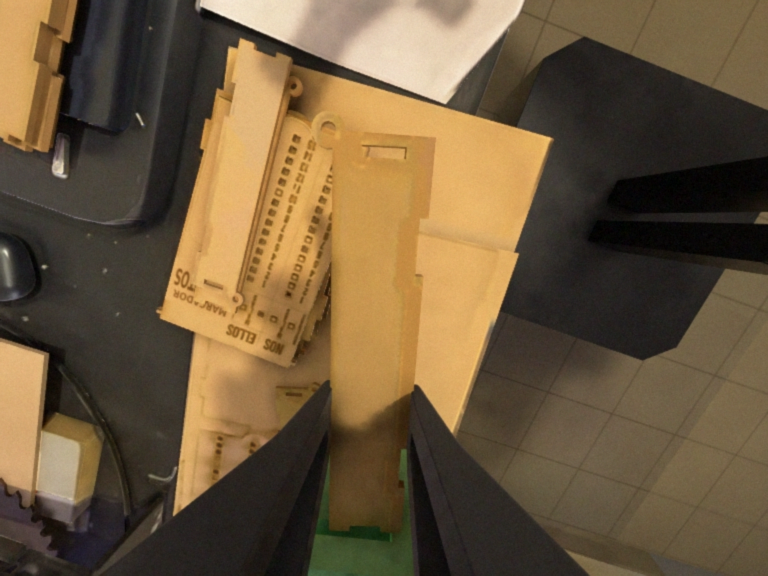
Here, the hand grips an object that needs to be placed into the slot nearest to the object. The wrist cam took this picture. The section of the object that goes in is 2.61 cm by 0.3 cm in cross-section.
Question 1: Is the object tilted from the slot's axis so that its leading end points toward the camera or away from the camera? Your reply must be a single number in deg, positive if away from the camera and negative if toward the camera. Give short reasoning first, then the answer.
If it were straight, the object would be seen about 38° from end-on
It's seen about 37° from end-on
Its back end leans 38 - 37 = 1° toward the camera, so its leading end points away from the camera
Answer: +1

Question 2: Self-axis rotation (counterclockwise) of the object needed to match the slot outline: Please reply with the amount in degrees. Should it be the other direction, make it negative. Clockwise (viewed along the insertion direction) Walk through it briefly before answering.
Across its leading end, its midline runs from (328, 526) to (400, 528)
Matched to the slot, that would run from (329, 524) to (400, 530)
So it's rolled about 3° counterclockwise
Answer: -3

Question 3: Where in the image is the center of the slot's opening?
(352, 529)

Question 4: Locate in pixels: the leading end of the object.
(364, 527)

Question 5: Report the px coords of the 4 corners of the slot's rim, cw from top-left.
(315, 517), (392, 525), (391, 541), (310, 533)

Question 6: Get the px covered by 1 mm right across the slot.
2.8

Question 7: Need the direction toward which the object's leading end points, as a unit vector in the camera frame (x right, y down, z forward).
[-0.05, 0.97, 0.25]

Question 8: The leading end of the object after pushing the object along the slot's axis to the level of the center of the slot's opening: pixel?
(364, 530)

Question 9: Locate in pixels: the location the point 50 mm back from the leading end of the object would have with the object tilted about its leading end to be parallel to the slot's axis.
(371, 405)
